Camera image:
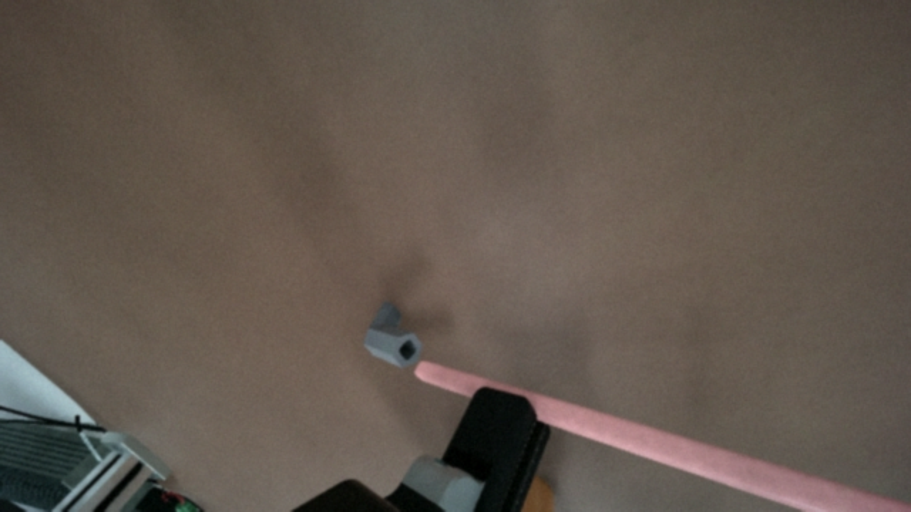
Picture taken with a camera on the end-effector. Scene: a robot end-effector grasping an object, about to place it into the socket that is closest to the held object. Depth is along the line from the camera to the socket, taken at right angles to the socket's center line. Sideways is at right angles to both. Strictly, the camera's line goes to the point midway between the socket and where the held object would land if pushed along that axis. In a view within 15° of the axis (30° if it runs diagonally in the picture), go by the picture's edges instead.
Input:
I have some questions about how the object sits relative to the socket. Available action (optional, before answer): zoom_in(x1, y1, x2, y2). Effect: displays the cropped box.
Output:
zoom_in(340, 290, 490, 440)
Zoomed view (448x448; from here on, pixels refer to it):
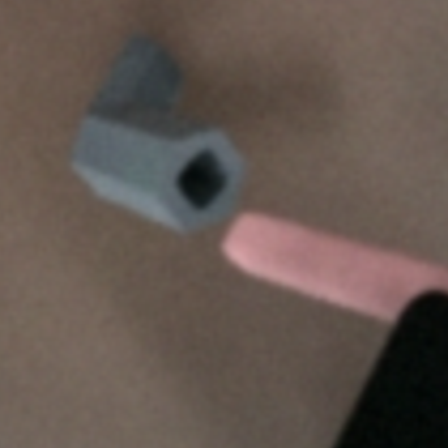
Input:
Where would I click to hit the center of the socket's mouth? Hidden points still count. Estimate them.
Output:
[202, 179]
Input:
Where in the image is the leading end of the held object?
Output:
[240, 238]
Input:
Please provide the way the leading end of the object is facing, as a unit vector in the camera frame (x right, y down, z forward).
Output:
[-0.69, 0.03, 0.72]
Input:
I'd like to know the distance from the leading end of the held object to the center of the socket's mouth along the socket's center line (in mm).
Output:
18.6
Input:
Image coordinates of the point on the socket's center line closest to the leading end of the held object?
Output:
[266, 202]
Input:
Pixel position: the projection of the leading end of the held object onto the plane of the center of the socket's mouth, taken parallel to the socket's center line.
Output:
[178, 212]
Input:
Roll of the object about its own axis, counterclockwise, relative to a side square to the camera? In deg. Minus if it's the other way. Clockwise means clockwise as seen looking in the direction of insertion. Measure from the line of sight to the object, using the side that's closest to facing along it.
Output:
-17
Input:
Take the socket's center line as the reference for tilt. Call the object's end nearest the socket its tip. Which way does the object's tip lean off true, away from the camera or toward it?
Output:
Toward
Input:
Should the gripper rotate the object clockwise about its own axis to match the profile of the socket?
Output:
Yes
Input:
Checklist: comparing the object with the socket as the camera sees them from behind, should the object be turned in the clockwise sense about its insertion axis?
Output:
Yes
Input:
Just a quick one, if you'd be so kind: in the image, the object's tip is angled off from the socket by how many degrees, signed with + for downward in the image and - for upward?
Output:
+3°
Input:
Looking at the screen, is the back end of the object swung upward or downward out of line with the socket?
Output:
upward
